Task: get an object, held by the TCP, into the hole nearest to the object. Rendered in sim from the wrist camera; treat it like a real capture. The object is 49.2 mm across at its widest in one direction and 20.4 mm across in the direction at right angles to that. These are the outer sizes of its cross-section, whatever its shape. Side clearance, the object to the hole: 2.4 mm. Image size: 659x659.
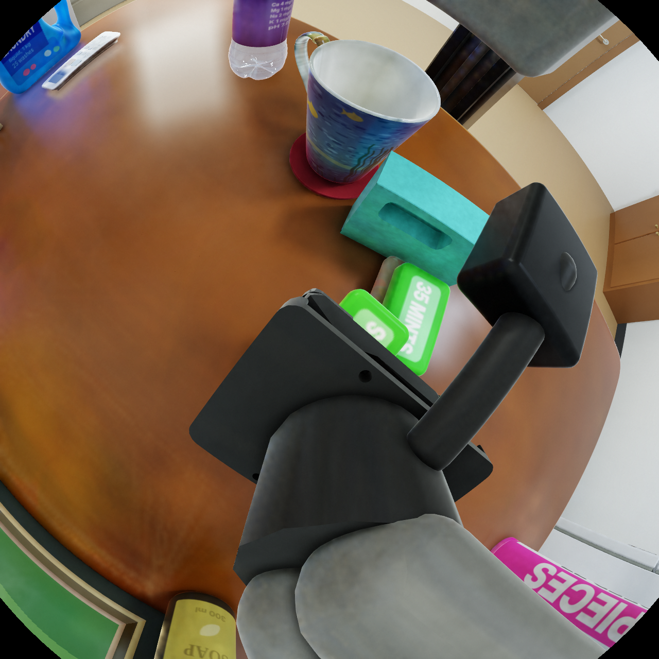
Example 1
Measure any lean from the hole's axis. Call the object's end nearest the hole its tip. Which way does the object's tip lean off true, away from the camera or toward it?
Toward

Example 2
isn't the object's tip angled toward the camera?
yes

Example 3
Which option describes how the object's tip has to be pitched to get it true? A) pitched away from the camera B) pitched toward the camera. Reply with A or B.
A

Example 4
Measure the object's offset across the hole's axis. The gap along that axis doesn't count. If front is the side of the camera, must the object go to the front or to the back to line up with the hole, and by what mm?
To the front, 11.0 mm.

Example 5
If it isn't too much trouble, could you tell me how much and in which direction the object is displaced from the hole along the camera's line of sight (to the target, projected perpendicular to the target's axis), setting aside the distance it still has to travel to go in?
11.0 mm away from the camera

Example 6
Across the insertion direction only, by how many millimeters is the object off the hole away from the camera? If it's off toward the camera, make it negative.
+11.0 mm

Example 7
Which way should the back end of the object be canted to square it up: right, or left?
It should be canted right.

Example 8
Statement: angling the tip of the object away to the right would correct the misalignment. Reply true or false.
false
